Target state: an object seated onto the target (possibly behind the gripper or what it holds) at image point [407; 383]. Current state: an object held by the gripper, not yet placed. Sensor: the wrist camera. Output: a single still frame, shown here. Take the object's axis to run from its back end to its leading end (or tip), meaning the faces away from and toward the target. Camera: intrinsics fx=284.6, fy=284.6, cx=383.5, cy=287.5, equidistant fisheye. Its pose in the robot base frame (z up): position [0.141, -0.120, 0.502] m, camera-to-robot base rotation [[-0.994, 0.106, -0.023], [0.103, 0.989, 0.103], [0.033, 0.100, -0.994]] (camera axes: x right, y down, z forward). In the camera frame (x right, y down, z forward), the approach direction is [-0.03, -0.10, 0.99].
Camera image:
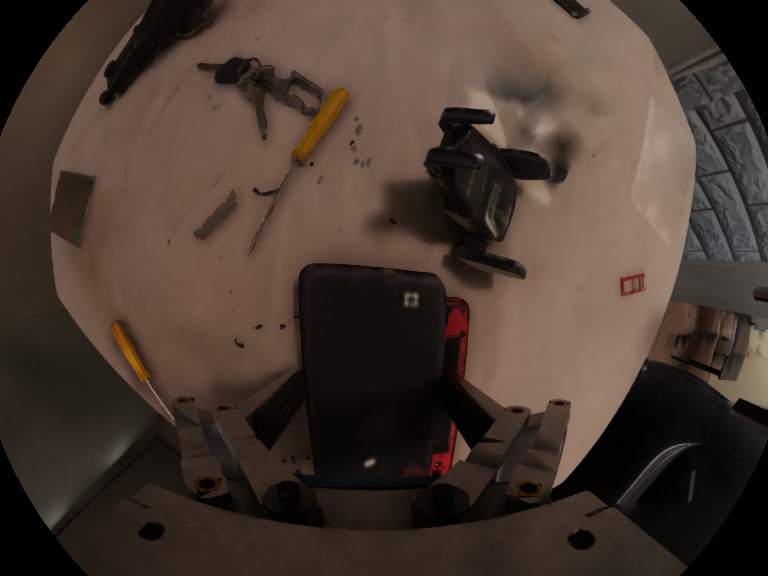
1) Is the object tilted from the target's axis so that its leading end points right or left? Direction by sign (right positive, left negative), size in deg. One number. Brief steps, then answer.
Leading end at (371, 405)
10 mm back along its center line: (371, 413)
If it were straight, that would be at (371, 413)
The difference has a component of 0.2 px left
At about 1.73 px/mm, that's 0.2 / 1.73 = 0.1 mm
Its back end leans asin(0.1 / 10) = 1° that way, so its leading end points right
Answer: +1

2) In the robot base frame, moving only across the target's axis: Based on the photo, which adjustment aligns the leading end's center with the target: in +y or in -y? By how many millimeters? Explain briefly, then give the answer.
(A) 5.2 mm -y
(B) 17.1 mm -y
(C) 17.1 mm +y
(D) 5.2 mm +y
Move right ≈ 23.9 mm, along [-1.00, -0.01, 0.00]
Move away from the camera ≈ -5.0 mm, along [-0.01, 1.00, 0.00]
y: 23.9 × -0.01 + -5.0 × 1.0 = -5.2 mm
Answer: A

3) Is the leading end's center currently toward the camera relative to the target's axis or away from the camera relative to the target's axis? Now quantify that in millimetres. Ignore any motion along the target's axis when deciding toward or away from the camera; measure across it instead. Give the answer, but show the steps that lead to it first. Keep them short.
Leading end at (371, 405), target at (407, 383)
Gap along the axis ≈ 14.1 mm
Pushed straight on, it lands at (371, 394)
Its miss has a component of 6.8 px away from the camera
Scale that way ≈ 1.35 px/mm
Offset = 6.8 / 1.35 = 5.0 mm
Answer: 5.0 mm away

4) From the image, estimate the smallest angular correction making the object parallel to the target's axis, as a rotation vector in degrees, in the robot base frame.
[0, -1, 0]

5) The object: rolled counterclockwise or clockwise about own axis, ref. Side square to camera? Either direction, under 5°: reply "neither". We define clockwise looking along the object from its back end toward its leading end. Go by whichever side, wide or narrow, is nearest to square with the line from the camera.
neither

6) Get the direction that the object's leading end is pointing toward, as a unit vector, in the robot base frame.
[-0.01, 0.00, -1.00]

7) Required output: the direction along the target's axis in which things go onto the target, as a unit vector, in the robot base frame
[0.00, 0.00, -1.00]

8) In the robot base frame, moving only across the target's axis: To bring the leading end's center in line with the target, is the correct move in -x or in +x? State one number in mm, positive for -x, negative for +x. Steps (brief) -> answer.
Move right ≈ 23.9 mm, along [-1.00, -0.01, 0.00]
Move away from the camera ≈ -5.0 mm, along [-0.01, 1.00, 0.00]
x: 23.9 × -1.0 + -5.0 × -0.01 = -23.8 mm
Answer: +23.8

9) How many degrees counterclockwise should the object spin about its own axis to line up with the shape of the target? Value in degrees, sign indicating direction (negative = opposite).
+1

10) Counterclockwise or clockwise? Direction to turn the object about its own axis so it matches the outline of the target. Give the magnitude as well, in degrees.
1° counterclockwise
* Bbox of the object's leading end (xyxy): [298, 263, 448, 495]
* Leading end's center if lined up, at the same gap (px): (410, 393)
